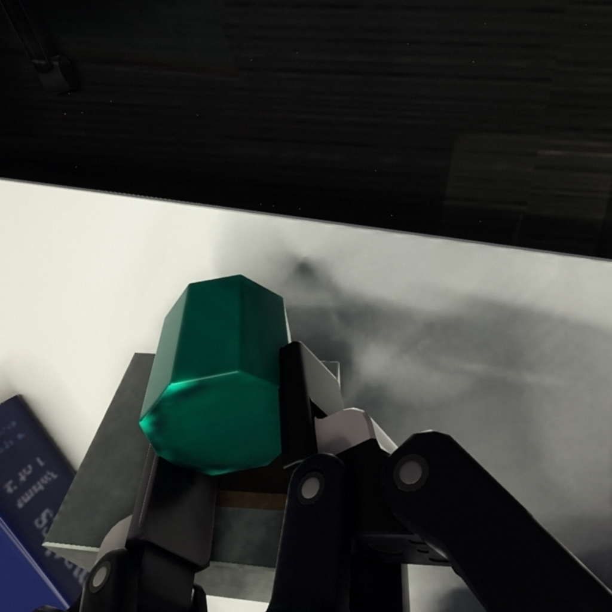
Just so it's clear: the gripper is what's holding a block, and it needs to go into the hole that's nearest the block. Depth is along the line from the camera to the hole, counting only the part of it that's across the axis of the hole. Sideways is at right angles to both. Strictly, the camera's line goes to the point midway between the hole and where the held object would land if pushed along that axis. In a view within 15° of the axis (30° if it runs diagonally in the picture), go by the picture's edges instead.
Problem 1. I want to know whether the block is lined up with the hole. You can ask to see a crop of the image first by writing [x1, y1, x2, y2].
[100, 272, 440, 612]
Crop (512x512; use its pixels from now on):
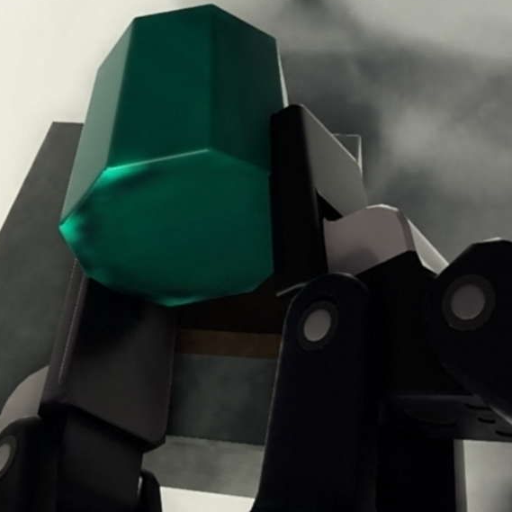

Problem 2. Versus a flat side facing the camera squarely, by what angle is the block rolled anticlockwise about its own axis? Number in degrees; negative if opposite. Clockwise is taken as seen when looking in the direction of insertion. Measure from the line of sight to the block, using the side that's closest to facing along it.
-16

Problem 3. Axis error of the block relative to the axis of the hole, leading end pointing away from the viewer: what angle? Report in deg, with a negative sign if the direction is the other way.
-7

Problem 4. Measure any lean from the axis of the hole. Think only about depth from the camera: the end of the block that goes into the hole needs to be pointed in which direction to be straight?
Away from the camera

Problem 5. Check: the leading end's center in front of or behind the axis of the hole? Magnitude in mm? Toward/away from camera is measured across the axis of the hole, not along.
1.7 mm in front

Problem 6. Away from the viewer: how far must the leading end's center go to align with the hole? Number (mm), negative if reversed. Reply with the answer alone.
1.7

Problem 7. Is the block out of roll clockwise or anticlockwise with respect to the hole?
anticlockwise

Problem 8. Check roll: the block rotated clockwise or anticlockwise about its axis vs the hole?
anticlockwise

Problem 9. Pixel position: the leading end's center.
(212, 211)

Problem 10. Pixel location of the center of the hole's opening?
(226, 235)

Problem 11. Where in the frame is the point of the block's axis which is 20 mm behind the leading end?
(188, 146)

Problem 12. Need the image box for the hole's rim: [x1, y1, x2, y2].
[113, 153, 324, 339]

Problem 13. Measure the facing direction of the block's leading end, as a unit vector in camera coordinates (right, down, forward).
[0.13, 0.77, 0.63]

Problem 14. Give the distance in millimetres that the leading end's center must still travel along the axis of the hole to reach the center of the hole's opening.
13.8 mm

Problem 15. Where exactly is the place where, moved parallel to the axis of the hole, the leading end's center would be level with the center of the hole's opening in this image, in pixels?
(224, 243)
